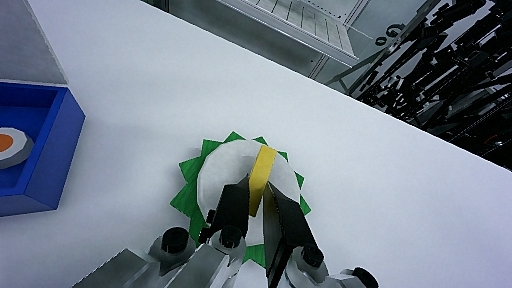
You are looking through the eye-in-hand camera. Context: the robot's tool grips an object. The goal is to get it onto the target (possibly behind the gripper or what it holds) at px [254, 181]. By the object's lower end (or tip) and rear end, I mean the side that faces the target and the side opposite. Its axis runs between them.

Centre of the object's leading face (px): [256, 181]
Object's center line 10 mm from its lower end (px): [259, 177]
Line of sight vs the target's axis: 30 deg
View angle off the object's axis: 16 deg
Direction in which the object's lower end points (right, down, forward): [-0.18, 0.40, 0.90]
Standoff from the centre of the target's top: 8 mm
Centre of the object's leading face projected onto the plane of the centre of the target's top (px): [252, 185]
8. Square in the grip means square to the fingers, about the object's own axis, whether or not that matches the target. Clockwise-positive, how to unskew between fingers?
-8°
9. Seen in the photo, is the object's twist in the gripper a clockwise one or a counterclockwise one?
It's a clockwise twist.
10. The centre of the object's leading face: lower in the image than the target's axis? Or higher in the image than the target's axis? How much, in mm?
Lower, 3 mm
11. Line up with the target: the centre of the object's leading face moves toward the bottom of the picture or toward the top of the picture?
Up
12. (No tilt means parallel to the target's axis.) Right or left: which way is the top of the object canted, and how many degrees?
Left, 9 degrees
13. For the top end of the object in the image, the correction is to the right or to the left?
right
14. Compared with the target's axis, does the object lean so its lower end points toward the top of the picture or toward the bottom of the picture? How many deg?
Up, 11 deg
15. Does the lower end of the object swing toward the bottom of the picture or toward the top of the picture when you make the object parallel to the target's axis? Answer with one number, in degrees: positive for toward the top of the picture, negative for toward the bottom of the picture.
-11
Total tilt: 14 deg
